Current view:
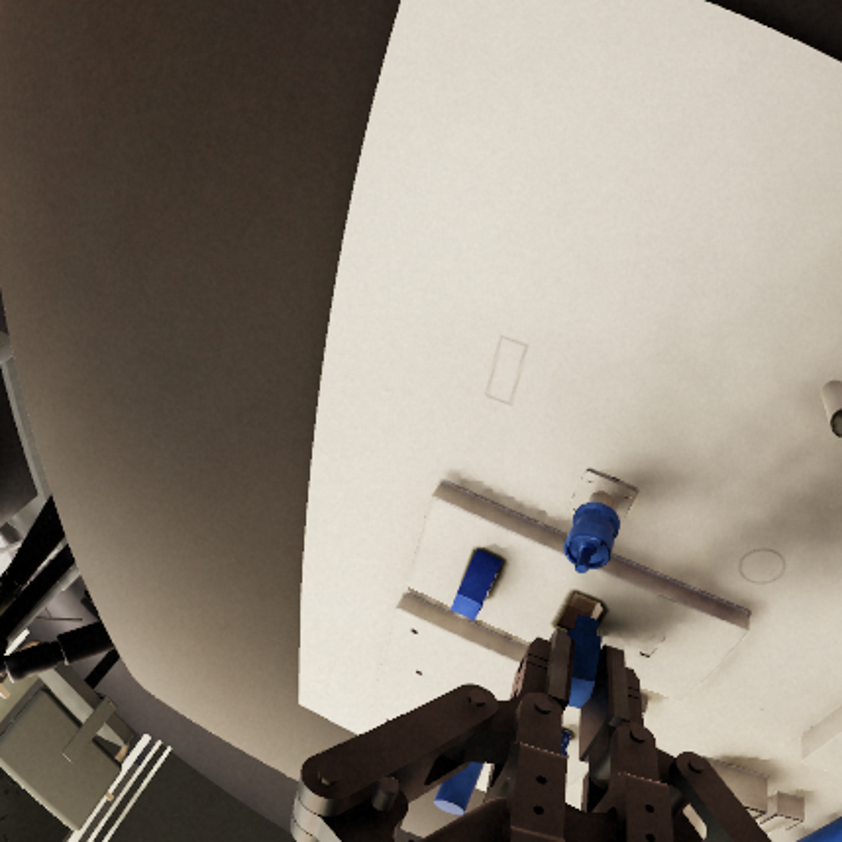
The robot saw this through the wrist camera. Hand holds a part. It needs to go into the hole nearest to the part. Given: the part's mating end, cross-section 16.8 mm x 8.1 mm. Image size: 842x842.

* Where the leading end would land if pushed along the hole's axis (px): (587, 623)
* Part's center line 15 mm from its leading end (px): (577, 665)
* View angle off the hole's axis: 49°
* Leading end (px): (585, 629)
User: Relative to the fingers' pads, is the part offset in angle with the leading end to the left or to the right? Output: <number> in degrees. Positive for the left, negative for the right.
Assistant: 0
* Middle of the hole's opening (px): (580, 616)
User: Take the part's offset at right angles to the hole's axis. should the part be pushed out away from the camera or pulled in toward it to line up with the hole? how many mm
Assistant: pulled in toward the camera, 2.8 mm
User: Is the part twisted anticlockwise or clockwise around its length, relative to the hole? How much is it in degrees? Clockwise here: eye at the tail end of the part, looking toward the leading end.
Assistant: 13° anticlockwise
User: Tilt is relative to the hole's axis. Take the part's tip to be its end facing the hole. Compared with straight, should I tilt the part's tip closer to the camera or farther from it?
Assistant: Farther from the camera.
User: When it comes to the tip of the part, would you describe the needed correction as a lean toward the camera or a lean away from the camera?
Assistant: Away
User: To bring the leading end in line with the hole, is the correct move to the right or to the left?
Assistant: Left
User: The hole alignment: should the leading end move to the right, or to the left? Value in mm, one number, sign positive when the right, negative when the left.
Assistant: -2.9
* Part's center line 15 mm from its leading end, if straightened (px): (575, 662)
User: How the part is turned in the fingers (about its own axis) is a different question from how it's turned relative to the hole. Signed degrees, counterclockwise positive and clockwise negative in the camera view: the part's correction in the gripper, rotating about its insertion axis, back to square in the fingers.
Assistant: -14°
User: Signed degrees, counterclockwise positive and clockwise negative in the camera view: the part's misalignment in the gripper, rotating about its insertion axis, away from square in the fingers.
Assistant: 14°
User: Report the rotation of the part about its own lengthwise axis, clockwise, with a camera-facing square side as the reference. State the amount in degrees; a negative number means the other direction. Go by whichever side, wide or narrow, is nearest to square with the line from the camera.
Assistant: +1
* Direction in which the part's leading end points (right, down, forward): [0.21, -0.61, 0.76]
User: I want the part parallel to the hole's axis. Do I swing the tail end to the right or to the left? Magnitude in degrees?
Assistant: 4° left
